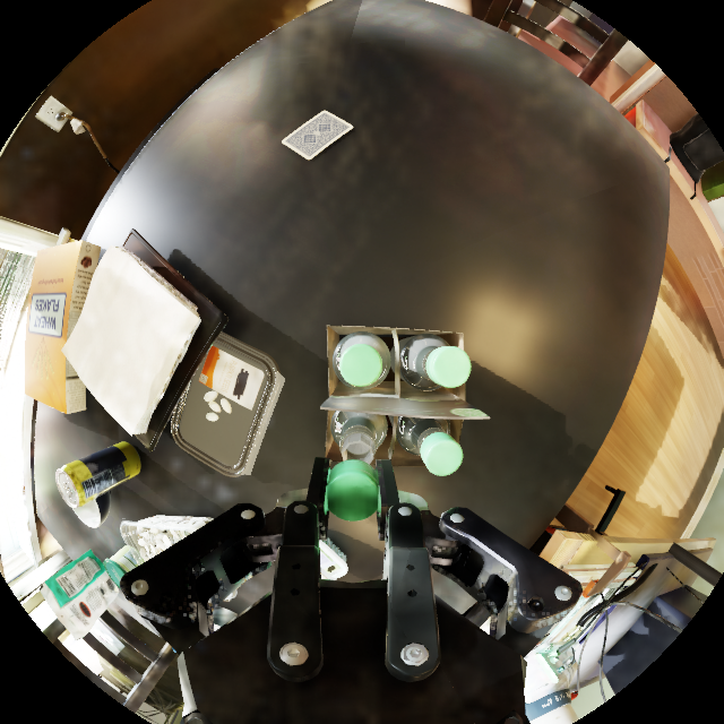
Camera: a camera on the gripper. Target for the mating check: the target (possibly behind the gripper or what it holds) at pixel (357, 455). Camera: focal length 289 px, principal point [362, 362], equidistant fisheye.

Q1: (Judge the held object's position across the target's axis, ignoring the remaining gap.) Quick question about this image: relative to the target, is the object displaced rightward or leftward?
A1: It's displaced leftward.

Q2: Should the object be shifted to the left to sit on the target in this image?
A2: No

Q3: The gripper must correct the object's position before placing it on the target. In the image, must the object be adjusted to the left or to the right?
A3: To the right
